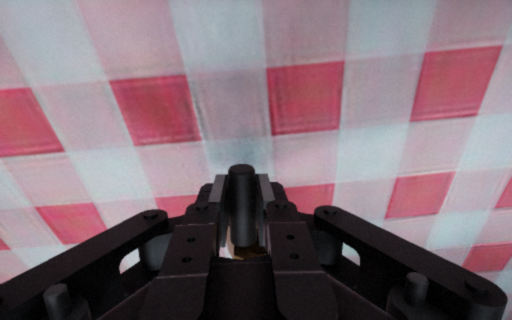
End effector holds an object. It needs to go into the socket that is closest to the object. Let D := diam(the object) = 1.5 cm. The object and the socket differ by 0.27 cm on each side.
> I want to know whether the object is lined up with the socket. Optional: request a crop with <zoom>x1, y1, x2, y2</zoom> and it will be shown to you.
<zoom>180, 140, 330, 290</zoom>
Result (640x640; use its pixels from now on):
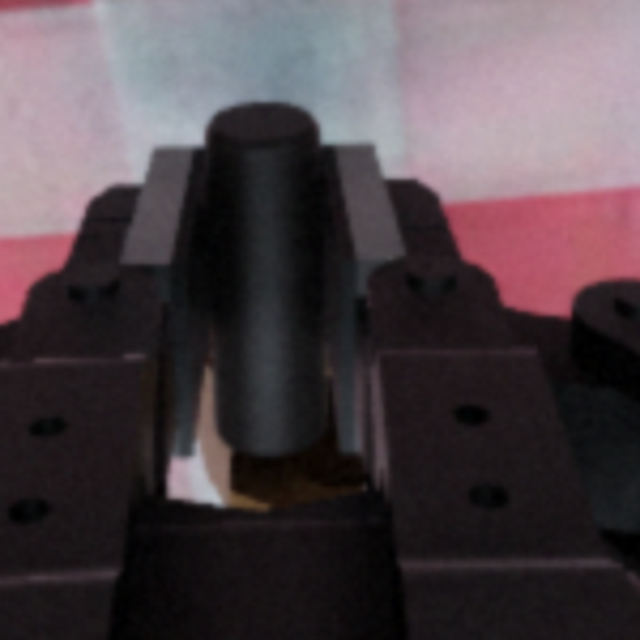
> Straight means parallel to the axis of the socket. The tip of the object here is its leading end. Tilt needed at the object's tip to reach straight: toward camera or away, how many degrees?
Away, 14°
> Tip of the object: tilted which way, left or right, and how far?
8° to the left
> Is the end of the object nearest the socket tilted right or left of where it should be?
left
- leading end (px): (271, 421)
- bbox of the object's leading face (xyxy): [214, 388, 327, 456]
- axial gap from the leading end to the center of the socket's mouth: 2.5 mm
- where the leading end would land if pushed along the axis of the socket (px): (273, 433)
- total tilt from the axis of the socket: 16 degrees
